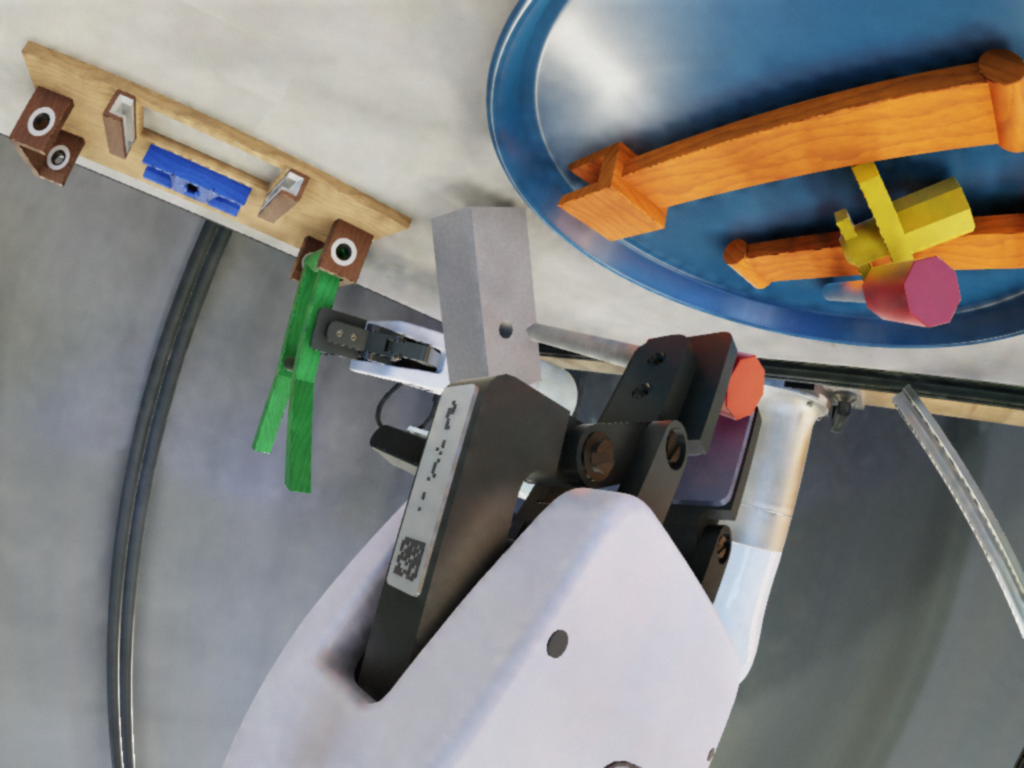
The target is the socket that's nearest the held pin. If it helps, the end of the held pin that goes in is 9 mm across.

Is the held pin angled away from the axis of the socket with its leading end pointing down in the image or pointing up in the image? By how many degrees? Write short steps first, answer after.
Leading end at [528, 330]
50 mm back along its center line: [582, 343]
If it were straight, that would be at [606, 333]
The difference has a component of 11.3 px down in the image
At about 2.31 px/mm, that's 11.3 / 2.31 = 4.9 mm
Its rear end leans asin(4.9 / 50) = 6° that way, so its leading end points up in the image
Final answer: 6° up

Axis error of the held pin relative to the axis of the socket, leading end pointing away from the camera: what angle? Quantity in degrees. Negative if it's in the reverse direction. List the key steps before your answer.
Leading end at [528, 330]
50 mm back along its center line: [582, 343]
If it were straight, that would be at [606, 333]
The difference has a component of 19.8 px toward the camera
At about 1.43 px/mm, that's 19.8 / 1.43 = 13.8 mm
Its rear end leans asin(13.8 / 50) = 16° that way, so its leading end points away from the camera
Final answer: 16

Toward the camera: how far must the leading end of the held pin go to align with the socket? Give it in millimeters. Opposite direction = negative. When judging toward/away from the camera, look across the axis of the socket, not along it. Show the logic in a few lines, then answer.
Leading end at [528, 330], socket at [505, 329]
Gap along the axis ≈ 20.3 mm
Pushed straight in, it lands at [502, 329]
Its miss has a component of 3.0 px toward the camera
Scale that way ≈ 1.39 px/mm
Offset = 3.0 / 1.39 = 2.2 mm
Final answer: -2.2
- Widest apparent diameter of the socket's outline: 18 px
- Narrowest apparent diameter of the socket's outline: 13 px
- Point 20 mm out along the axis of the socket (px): [531, 330]
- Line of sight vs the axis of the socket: 41°
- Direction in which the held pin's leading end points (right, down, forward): [-0.43, -0.21, 0.88]
